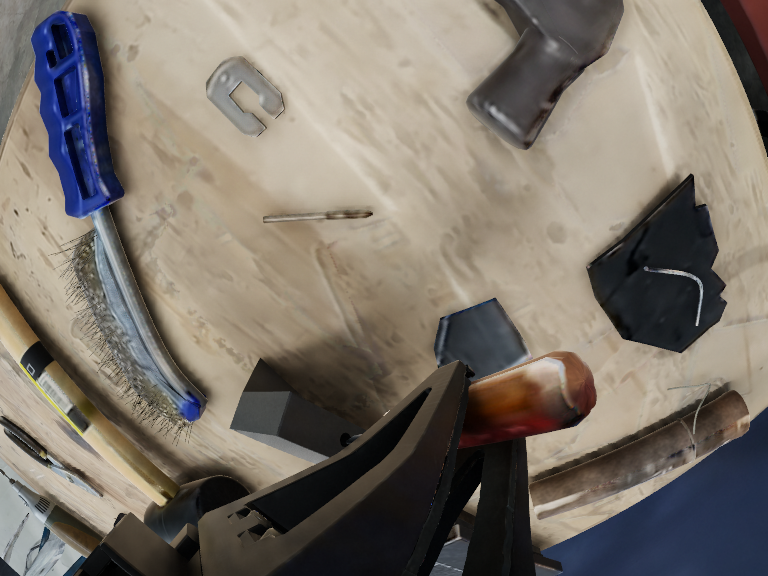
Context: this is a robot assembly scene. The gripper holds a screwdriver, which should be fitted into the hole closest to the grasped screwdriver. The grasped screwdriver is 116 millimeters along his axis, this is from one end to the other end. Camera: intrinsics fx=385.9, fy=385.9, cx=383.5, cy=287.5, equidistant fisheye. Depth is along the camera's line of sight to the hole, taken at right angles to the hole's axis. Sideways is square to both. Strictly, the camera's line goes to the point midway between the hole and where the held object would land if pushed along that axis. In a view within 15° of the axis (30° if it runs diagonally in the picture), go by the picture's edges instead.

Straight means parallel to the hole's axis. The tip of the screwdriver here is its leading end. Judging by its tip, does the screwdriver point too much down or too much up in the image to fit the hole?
down
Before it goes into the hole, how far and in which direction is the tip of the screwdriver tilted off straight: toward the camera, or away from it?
20° away from the camera
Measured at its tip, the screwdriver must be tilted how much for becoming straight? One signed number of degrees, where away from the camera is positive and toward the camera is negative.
-20°
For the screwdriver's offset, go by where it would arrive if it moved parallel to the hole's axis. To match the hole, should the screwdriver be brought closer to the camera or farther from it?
Farther
